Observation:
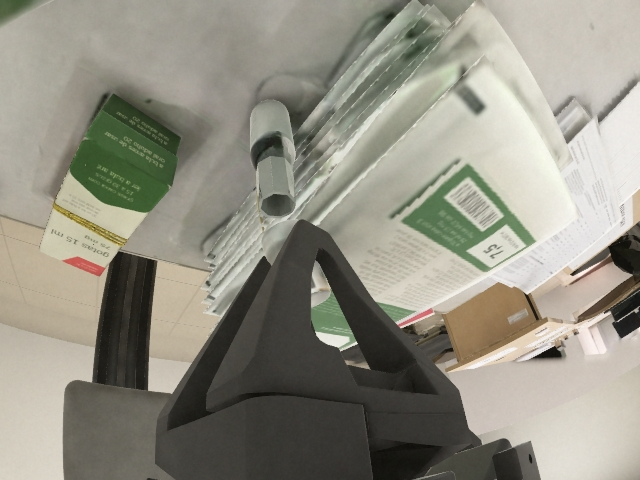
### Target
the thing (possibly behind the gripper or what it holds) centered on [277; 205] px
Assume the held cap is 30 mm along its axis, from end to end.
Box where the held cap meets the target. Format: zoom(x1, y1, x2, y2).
zoom(250, 170, 360, 280)
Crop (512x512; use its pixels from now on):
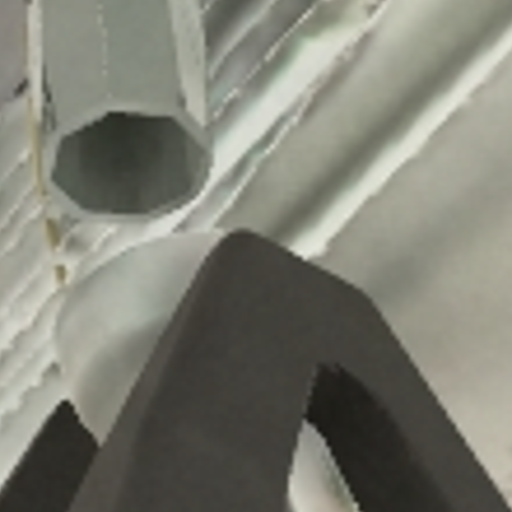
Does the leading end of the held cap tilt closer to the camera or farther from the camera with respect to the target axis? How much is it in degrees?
9° closer
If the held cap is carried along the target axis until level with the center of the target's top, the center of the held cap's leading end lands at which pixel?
(144, 173)
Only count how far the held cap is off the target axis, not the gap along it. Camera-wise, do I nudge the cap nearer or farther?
nearer
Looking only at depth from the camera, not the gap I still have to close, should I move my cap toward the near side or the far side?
Toward the near side.
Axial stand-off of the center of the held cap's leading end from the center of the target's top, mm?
15 mm
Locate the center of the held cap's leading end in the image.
(160, 301)
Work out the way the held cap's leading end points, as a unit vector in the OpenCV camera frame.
[-0.37, -0.83, 0.41]
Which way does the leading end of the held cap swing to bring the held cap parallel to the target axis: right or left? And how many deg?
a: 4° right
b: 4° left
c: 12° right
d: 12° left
c
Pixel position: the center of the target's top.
(127, 165)
